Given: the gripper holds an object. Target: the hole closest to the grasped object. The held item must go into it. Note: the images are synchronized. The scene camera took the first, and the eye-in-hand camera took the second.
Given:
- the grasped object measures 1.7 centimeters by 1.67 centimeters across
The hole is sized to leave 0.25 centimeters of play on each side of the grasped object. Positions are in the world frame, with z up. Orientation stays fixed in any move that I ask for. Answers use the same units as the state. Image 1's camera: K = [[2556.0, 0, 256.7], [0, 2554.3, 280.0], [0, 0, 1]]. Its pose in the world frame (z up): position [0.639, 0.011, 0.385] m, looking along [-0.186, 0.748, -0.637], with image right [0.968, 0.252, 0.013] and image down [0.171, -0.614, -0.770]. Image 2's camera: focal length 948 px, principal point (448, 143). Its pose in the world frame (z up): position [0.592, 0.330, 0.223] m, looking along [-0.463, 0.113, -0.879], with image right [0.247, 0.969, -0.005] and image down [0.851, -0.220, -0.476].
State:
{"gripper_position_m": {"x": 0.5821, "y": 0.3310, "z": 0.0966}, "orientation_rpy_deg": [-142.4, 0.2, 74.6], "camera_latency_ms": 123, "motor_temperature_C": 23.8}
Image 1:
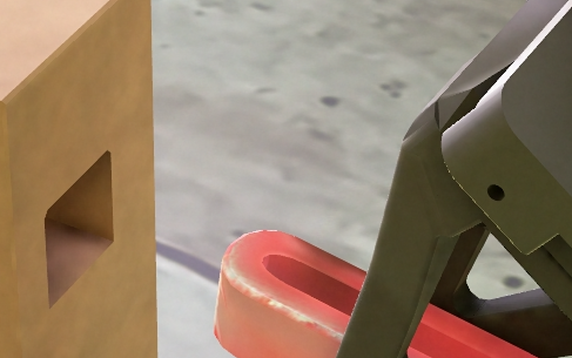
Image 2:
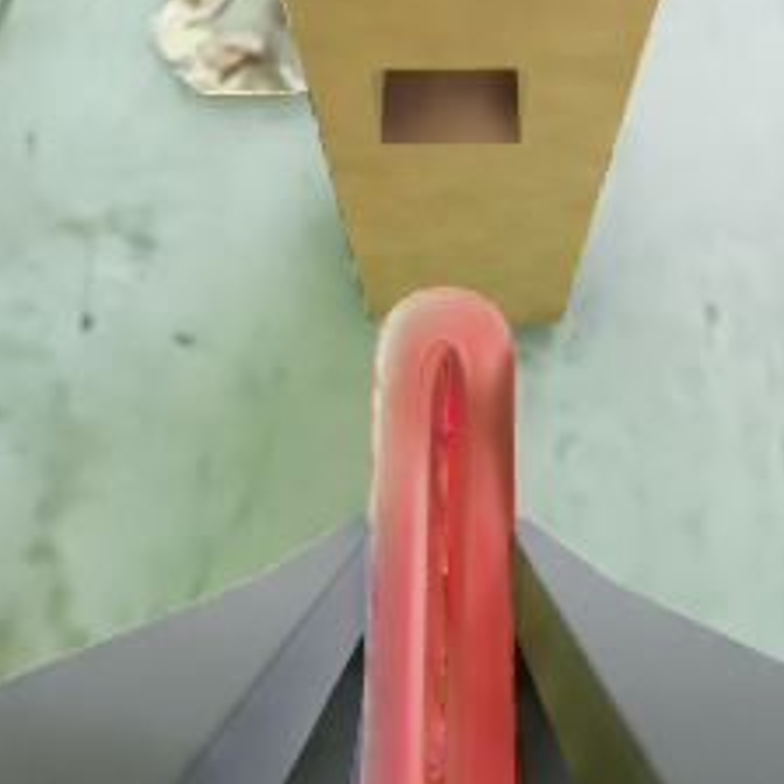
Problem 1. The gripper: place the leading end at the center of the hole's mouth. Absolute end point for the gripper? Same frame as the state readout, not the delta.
{"x": 0.5533, "y": 0.3385, "z": 0.0950}
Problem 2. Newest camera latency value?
123 ms
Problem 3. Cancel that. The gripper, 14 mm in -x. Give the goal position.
{"x": 0.5681, "y": 0.3310, "z": 0.0966}
